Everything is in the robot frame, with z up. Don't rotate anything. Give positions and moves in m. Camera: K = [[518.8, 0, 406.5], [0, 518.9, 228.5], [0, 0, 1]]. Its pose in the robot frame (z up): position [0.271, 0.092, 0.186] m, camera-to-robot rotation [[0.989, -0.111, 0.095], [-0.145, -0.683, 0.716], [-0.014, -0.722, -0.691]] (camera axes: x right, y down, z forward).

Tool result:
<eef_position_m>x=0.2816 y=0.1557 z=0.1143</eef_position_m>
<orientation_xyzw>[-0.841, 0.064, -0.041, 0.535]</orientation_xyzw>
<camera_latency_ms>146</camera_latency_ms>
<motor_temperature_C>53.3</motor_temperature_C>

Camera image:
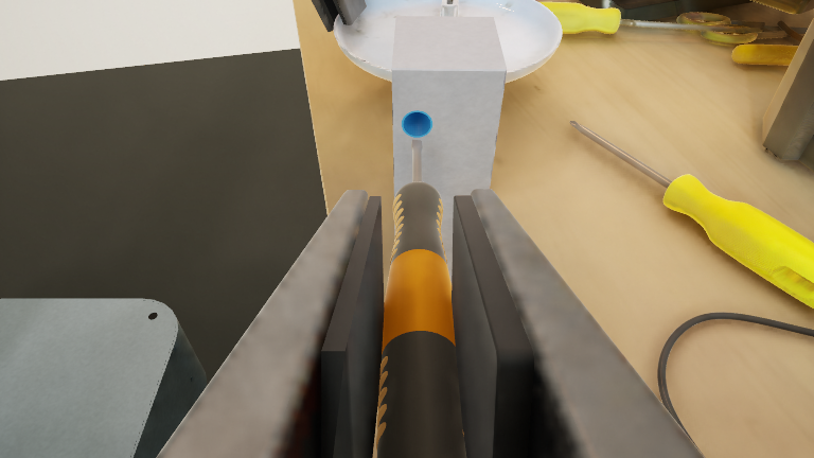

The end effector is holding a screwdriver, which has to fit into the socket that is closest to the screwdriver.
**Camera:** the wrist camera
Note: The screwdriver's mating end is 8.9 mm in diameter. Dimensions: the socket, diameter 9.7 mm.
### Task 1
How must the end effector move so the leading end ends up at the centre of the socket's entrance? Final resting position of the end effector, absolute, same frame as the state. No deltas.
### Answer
x=0.2838 y=0.1687 z=0.1123
